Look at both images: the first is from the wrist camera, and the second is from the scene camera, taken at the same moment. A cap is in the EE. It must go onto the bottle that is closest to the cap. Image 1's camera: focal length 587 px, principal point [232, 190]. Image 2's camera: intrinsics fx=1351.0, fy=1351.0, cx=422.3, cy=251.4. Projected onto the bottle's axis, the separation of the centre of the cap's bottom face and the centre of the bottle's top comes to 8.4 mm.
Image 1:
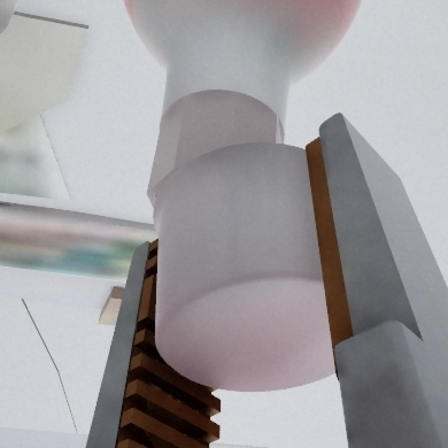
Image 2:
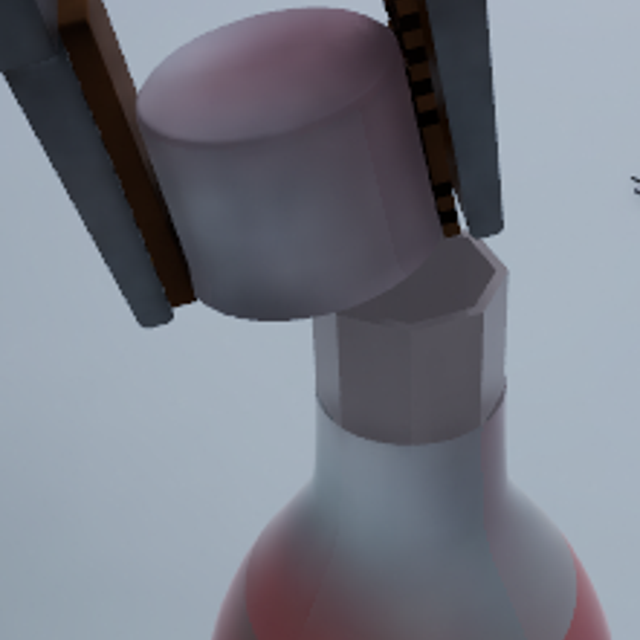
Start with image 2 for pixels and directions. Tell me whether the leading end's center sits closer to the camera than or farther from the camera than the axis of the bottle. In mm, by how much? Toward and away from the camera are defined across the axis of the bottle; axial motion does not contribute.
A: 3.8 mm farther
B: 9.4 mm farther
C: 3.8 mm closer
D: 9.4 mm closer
C
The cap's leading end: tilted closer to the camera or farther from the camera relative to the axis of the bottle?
farther
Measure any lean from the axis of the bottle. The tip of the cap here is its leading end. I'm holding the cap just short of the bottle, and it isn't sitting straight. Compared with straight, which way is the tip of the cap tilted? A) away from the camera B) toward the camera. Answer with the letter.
A
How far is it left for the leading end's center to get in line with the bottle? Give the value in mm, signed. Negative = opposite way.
-11.4
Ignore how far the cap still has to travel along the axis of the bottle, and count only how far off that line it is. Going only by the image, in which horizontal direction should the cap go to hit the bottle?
Rightward
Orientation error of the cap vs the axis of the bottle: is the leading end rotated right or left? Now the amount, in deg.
right, 11°
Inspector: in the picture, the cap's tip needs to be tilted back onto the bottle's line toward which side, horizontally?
Left
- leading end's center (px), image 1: [253, 217]
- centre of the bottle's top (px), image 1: [213, 206]
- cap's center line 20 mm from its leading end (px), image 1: [265, 327]
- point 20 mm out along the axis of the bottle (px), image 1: [201, 307]
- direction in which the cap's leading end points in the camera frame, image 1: [-0.06, -0.71, 0.70]
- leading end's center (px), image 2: [313, 234]
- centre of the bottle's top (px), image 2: [409, 271]
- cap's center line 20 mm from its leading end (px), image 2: [270, 87]
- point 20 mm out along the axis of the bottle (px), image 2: [408, 129]
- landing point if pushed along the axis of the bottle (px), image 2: [316, 292]
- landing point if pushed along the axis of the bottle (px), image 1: [255, 176]
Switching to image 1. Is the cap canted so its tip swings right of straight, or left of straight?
Left
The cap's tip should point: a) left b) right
b
